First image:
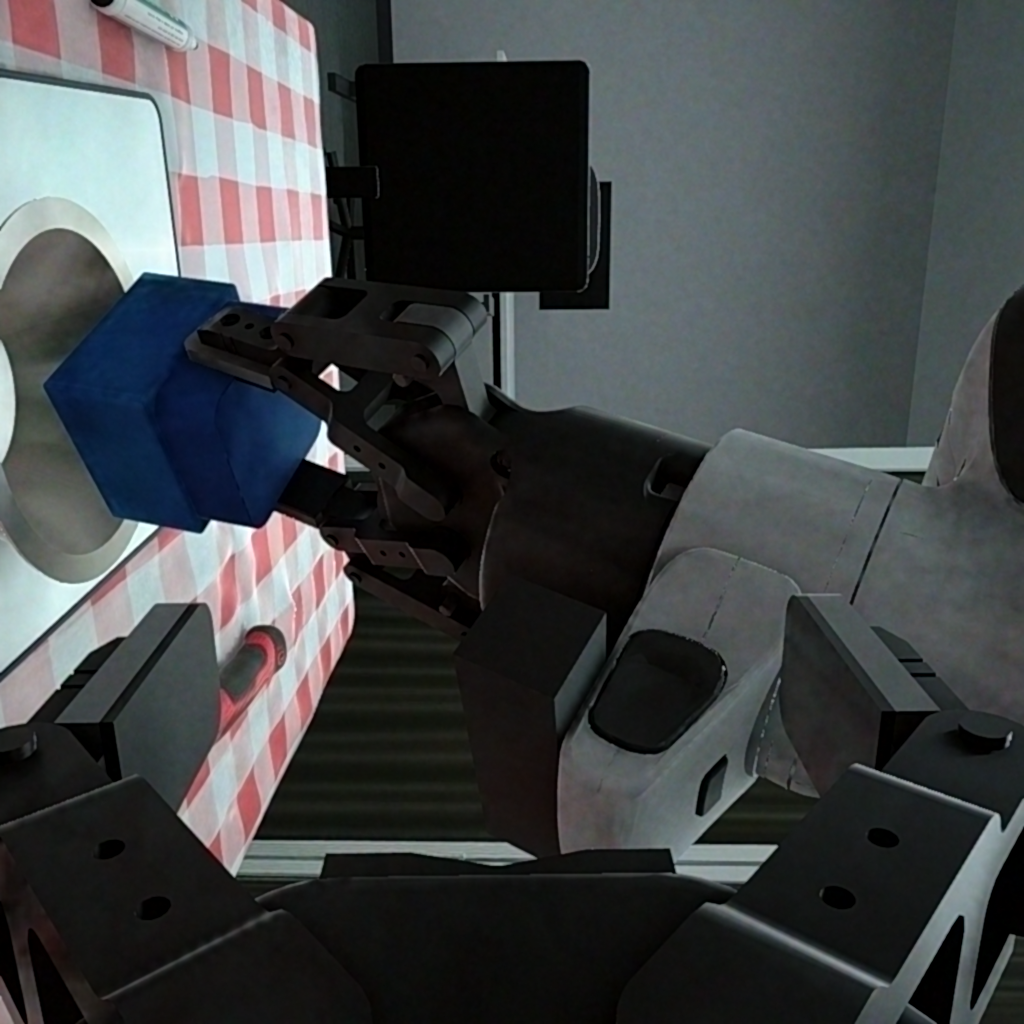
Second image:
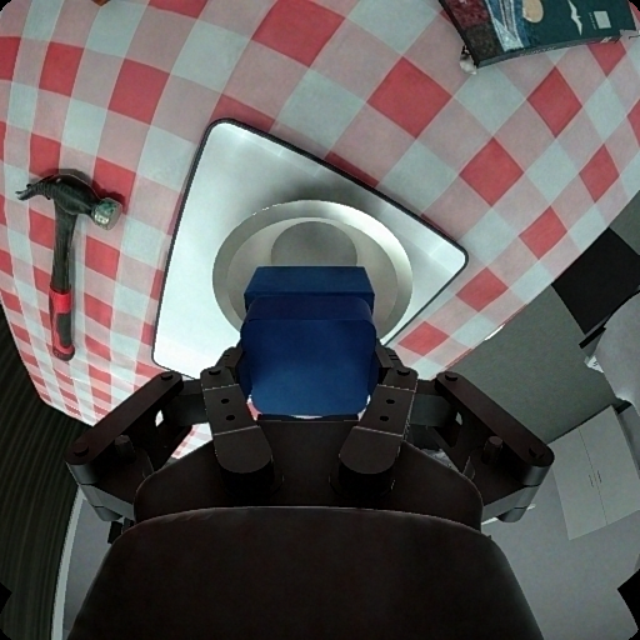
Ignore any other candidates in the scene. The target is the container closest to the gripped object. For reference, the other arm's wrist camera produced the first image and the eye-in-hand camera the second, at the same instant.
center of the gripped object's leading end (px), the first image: [127, 395]
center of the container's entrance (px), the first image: [81, 394]
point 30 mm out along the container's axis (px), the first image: [162, 394]
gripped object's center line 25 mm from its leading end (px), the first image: [188, 405]
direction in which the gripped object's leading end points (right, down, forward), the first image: [-0.96, -0.17, 0.22]
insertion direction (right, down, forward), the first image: [-1.00, 0.00, 0.04]
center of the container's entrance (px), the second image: [311, 296]
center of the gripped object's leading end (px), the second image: [310, 313]
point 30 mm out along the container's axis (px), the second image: [309, 328]
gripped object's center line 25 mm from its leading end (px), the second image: [310, 334]
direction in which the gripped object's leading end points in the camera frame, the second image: [-0.01, -0.51, 0.86]
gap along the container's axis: 0.0172 m
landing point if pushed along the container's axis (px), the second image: [311, 295]
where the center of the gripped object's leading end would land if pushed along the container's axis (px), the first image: [80, 395]
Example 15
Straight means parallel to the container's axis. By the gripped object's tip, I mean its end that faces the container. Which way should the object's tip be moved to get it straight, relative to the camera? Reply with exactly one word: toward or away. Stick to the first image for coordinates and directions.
toward
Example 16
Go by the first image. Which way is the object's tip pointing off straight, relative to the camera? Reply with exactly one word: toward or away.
away
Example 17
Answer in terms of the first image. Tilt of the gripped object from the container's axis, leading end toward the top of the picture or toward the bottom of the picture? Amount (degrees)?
8.3° up
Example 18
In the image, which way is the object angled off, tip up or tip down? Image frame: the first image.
Tip up
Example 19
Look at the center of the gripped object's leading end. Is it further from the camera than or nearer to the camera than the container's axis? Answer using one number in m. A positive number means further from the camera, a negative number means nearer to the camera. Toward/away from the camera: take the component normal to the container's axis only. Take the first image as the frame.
-0.0006
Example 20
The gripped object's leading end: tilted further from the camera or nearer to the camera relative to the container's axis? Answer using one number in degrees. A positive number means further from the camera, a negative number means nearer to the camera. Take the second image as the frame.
14.3
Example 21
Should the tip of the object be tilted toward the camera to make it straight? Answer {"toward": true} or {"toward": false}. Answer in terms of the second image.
{"toward": true}
